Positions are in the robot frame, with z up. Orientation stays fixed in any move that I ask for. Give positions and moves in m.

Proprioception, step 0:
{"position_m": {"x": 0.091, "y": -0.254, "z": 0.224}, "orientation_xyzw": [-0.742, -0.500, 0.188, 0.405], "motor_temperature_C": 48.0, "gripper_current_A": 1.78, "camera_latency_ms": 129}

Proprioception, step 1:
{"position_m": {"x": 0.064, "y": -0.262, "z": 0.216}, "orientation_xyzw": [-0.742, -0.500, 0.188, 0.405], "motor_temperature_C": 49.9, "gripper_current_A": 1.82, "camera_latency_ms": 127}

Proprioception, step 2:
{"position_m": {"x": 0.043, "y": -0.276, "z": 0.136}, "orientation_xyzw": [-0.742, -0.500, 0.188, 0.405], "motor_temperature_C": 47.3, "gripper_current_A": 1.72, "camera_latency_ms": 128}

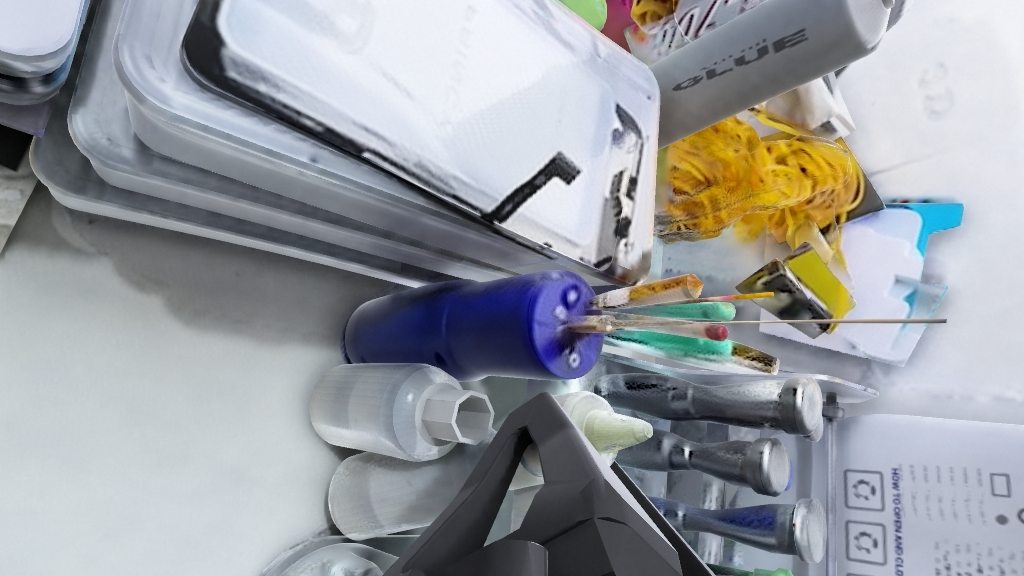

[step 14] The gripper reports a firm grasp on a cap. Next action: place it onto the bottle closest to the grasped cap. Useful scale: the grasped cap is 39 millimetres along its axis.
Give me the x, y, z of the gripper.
{"x": 0.043, "y": -0.276, "z": 0.136}
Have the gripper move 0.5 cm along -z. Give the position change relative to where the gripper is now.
{"x": 0.000, "y": 0.000, "z": -0.005}
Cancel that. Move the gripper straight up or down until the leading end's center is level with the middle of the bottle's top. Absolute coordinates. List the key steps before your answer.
Now at {"x": 0.043, "y": -0.276, "z": 0.136}
Move by {"x": 0.000, "y": 0.000, "z": -0.031}
x: 0.043 + 0.000 = 0.043
y: -0.276 + 0.000 = -0.276
z: 0.136 - 0.031 = 0.105
So: {"x": 0.043, "y": -0.276, "z": 0.105}
